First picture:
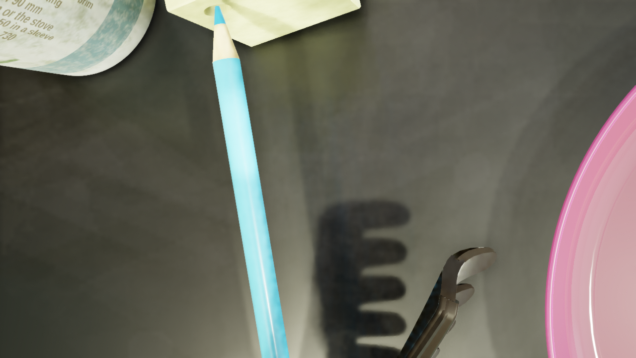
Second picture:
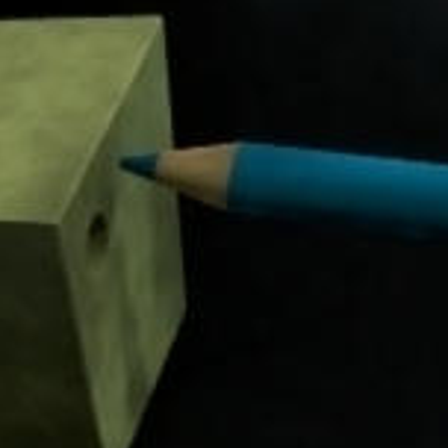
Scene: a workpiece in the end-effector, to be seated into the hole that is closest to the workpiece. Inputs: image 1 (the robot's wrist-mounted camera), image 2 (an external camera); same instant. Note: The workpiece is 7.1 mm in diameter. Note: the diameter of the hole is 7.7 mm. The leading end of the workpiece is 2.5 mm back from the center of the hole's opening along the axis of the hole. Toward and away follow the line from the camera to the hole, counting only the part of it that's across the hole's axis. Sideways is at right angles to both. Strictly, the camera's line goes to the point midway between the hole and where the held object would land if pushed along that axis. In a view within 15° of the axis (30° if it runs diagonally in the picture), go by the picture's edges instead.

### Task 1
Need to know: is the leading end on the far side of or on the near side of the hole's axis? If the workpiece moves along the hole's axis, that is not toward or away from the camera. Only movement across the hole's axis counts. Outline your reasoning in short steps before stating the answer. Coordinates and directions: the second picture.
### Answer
The second picture: leading end at (119, 162), hole at (97, 245)
The first picture: leading end at (216, 5), hole at (217, 10)
Let g be the gap along the axis, d the offset away from the second picture's camera, and s the offset downward in the second picture
s ≈ -9.2 mm
In the second picture it looks 1.8 mm out along the axis: 0.94 g + 0.34 d + 0.01 s = 1.8
In the first picture it looks 0.1 mm across the axis (right is positive): 0.99 d - 0.16 s = 0.1
Solving: g = 2.5 mm, d = -1.4 mm
Answer: Near side
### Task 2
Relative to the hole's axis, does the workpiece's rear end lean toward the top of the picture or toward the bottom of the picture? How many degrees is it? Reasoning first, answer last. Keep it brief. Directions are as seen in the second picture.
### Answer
Leading end at (119, 162)
30 mm back along its center line: (373, 195)
If it were straight, that would be at (380, 170)
The difference has a component of 25.5 px toward the bottom of the picture
At about 10.52 px/mm, that's 25.5 / 10.52 = 2.4 mm
Its rear end leans asin(2.4 / 30) = 5° that way, so its leading end points toward the top of the picture
Answer: Down, 5°
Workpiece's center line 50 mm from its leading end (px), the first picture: (248, 196)
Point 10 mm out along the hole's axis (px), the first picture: (225, 45)
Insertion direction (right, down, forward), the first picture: [-0.22, -0.98, 0.05]
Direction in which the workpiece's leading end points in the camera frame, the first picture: [-0.16, -0.99, -0.02]
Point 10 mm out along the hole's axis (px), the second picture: (173, 250)
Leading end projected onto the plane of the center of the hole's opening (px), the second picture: (99, 162)
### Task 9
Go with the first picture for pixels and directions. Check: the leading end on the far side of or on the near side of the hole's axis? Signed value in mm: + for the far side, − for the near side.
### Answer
-9.3
